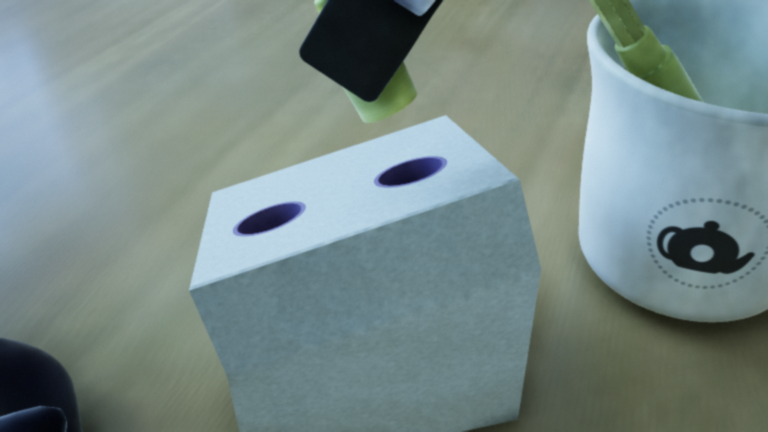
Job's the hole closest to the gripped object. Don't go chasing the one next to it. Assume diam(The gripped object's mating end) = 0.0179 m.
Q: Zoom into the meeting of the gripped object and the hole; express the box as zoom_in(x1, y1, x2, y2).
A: zoom_in(330, 40, 550, 260)
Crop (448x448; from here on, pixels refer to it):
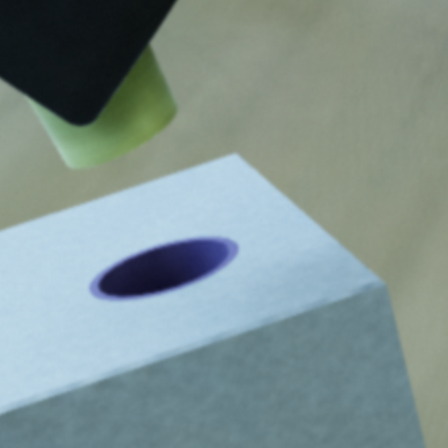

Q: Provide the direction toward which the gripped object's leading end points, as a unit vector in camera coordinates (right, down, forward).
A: [0.45, 0.80, 0.40]

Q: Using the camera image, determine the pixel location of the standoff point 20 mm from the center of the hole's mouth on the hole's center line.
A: [123, 131]

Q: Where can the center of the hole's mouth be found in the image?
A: [163, 267]

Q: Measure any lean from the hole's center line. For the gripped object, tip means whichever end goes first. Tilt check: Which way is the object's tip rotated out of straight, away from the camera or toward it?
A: The tip is rotated 4° away from the camera.

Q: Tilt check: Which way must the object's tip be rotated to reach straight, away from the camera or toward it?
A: The tip must be rotated 4° toward the camera.

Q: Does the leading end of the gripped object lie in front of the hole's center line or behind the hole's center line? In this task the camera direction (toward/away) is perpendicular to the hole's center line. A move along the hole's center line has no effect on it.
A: in front

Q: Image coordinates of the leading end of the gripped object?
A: [122, 135]

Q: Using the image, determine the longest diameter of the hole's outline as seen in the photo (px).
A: 136 px

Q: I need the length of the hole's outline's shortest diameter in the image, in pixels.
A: 42 px

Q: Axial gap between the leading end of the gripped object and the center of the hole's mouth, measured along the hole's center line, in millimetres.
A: 22.1 mm

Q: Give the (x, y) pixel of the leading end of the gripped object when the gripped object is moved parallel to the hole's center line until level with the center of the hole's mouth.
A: [169, 294]

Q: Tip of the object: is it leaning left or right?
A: Right.

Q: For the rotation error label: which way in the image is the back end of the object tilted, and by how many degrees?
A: Left, 11°

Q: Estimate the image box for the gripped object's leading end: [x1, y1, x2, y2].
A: [66, 101, 179, 169]
